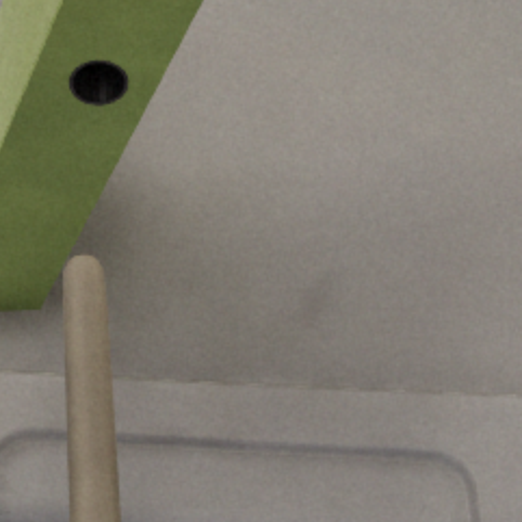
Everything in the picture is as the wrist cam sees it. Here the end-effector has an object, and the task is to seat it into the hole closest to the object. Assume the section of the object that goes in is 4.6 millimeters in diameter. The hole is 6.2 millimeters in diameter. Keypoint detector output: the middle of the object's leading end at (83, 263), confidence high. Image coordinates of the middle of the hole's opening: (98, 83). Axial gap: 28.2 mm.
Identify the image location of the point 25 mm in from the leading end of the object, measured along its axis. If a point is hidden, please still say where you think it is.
(93, 480)
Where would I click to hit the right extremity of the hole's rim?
(124, 82)
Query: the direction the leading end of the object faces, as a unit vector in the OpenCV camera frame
[-0.06, -0.80, 0.60]
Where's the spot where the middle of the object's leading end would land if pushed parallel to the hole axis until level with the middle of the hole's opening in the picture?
(81, 83)
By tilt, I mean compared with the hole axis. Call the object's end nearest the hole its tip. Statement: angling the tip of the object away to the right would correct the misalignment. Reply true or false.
true
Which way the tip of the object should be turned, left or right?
It should be turned to the right.
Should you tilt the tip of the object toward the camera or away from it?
away
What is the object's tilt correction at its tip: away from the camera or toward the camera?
The tip needs 3° away from the camera.
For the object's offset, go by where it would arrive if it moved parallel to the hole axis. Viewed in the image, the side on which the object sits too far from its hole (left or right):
Left
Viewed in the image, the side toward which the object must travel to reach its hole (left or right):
Right
